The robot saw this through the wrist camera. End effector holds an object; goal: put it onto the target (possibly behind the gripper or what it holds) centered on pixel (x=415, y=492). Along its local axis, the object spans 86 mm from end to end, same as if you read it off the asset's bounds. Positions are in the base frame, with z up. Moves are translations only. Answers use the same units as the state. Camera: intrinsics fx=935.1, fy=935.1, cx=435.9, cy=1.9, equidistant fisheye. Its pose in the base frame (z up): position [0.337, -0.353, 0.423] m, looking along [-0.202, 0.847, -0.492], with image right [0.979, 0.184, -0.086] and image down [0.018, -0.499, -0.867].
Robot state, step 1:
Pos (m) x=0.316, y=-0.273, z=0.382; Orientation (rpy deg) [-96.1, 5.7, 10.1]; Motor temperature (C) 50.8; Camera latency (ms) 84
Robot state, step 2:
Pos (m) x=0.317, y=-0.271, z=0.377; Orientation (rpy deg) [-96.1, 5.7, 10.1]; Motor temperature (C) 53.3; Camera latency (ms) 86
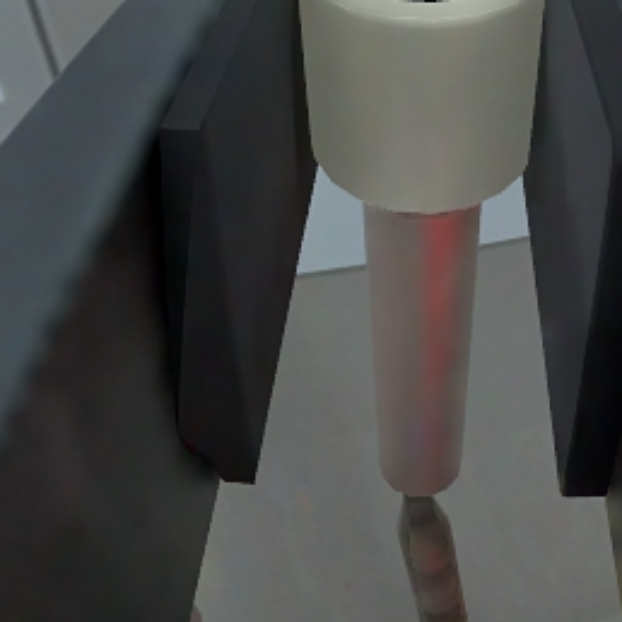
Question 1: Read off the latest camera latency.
86 ms

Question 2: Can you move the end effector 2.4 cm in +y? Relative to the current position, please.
x=0.000, y=0.024, z=0.000

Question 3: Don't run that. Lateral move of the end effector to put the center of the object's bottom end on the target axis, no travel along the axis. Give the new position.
x=0.316, y=-0.271, z=0.377
